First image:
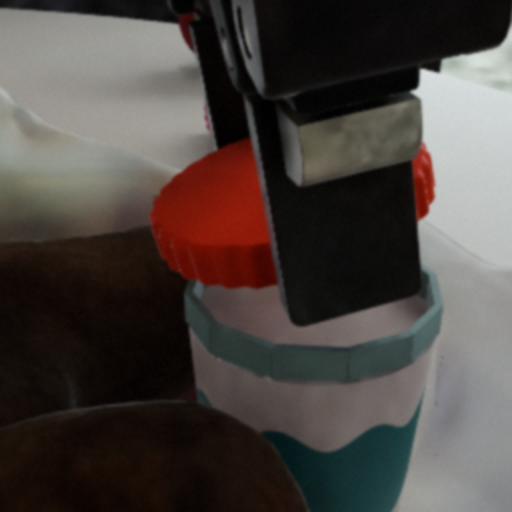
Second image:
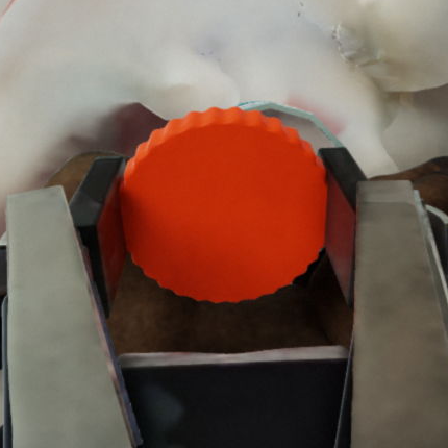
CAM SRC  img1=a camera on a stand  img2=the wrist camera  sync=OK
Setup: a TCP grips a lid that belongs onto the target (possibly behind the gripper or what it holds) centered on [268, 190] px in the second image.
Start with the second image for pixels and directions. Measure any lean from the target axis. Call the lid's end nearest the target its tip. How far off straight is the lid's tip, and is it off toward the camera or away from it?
15°, toward the camera

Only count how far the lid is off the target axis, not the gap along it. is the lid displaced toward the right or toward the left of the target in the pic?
toward the left

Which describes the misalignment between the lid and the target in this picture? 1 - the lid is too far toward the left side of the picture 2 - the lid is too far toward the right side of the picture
1

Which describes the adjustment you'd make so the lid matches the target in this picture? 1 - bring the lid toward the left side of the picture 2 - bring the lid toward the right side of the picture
2
